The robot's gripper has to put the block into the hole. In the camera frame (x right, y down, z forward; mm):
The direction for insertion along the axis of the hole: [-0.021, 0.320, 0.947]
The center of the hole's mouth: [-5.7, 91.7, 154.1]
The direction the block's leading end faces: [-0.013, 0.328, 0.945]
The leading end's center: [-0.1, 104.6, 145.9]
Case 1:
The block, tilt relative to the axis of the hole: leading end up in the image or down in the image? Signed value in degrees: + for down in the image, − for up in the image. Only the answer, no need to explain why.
0.5
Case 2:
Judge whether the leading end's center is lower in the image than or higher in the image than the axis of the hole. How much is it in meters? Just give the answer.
0.0149 m lower
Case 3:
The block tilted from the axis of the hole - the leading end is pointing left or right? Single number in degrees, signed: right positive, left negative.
0.5
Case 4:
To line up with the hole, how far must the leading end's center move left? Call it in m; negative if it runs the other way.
0.0055
